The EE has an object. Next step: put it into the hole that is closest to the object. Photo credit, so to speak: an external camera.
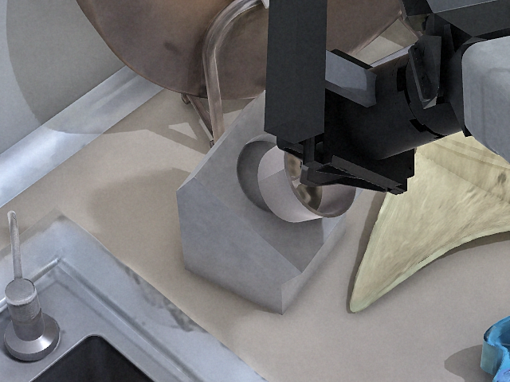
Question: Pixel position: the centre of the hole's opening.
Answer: (275, 173)
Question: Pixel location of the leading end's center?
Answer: (287, 184)
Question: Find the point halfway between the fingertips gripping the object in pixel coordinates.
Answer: (305, 176)
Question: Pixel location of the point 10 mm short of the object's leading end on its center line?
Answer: (297, 180)
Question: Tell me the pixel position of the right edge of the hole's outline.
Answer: (314, 178)
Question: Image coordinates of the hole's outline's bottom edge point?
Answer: (276, 214)
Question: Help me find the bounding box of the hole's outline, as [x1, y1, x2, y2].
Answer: [236, 133, 313, 214]
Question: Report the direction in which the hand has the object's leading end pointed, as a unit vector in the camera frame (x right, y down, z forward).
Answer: [-0.63, 0.27, 0.73]
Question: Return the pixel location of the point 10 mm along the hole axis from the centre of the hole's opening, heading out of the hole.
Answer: (281, 169)
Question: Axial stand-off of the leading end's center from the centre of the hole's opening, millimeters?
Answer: 21 mm
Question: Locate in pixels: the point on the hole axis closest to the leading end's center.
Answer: (287, 165)
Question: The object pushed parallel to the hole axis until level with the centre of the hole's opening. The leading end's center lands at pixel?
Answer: (276, 192)
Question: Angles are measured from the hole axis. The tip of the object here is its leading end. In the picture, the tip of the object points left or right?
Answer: left
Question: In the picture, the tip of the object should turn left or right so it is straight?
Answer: right
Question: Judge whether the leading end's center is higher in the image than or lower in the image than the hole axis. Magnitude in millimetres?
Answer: 15 mm lower
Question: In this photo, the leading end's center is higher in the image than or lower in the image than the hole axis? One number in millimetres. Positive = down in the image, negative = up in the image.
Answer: 15
